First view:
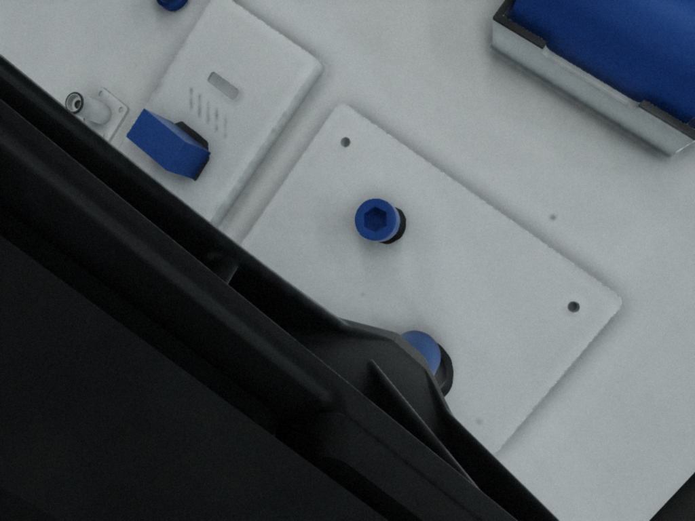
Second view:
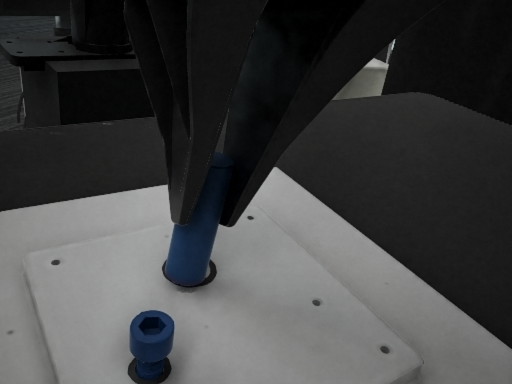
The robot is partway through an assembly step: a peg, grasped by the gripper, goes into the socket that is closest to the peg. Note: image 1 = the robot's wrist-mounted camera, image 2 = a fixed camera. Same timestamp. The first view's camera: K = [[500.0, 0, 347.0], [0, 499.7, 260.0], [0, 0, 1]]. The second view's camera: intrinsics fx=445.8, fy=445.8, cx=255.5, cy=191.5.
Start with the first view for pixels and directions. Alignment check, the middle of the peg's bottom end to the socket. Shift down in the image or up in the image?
Down
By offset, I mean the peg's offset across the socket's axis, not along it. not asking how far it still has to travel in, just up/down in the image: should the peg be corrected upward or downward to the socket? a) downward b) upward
a
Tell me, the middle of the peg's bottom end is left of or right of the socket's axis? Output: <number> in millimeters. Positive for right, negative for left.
-1
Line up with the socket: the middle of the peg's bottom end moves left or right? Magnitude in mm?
Right, 1 mm
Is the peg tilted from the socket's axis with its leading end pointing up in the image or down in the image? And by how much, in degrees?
Up, 7°
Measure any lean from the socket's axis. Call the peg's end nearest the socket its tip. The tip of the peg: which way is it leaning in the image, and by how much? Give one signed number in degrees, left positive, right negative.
-4°
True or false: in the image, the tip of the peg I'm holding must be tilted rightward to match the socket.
False
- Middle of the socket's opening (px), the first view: (419, 371)
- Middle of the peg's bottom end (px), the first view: (416, 354)
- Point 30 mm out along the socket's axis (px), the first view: (405, 393)
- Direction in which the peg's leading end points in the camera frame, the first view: [0.33, -0.11, 0.94]
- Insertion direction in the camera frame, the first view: [0.27, 0.02, 0.96]
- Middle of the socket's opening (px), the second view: (189, 268)
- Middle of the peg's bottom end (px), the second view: (185, 273)
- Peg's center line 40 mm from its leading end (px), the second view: (205, 182)
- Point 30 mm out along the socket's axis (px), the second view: (195, 206)
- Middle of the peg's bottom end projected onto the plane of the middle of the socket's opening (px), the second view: (184, 277)
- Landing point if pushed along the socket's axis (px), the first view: (417, 353)
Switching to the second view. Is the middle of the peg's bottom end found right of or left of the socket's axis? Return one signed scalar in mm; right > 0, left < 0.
-2
